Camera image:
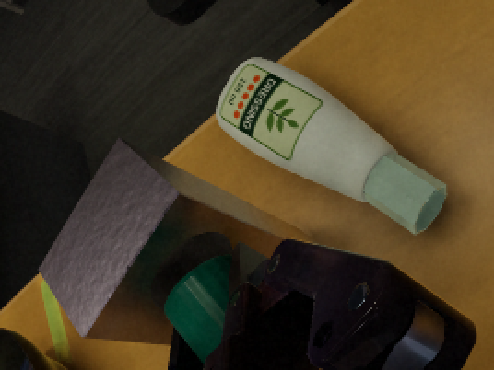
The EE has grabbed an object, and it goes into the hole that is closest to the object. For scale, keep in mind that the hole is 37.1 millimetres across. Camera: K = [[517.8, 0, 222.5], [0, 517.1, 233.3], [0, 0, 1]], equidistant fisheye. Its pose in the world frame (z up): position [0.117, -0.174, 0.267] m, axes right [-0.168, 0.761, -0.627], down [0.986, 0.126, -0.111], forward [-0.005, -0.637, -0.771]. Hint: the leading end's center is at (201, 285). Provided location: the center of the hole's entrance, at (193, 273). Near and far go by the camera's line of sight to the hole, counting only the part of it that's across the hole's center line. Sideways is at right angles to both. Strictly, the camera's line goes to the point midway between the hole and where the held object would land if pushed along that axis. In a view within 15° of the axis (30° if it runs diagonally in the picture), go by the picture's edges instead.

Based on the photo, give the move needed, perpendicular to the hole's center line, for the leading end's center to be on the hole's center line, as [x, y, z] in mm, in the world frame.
[-1.5, 0.8, 1.3]

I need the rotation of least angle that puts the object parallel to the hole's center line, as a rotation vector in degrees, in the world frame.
[6, -3, 9]

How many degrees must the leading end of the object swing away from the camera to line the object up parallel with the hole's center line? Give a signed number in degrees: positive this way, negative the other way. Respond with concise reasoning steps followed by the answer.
If it were straight, the object would be seen about 57° from end-on
It's seen about 67° from end-on
Its rear end leans 67 - 57 = 10° away from the camera, so its leading end points toward the camera
Final answer: 10

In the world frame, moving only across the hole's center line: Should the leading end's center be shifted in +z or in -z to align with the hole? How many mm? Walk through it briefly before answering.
Move right ≈ 1.0 mm, along [-0.80, 0.40, -0.45]
Move away from the camera ≈ -1.9 mm, along [0.40, -0.20, -0.89]
z: 1.0 × -0.45 + -1.9 × -0.89 = 1.2 mm
Final answer: 1.2 mm +z

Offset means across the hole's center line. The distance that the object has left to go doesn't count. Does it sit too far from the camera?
Yes.

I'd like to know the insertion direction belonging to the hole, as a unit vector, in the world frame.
[-0.45, -0.90, 0.00]
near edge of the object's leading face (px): (186, 271)
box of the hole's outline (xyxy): [150, 231, 232, 311]
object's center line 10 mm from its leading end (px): (216, 304)
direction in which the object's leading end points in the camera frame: [-0.59, -0.68, 0.44]
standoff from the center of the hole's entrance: 5.2 mm
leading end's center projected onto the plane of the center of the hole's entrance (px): (193, 276)
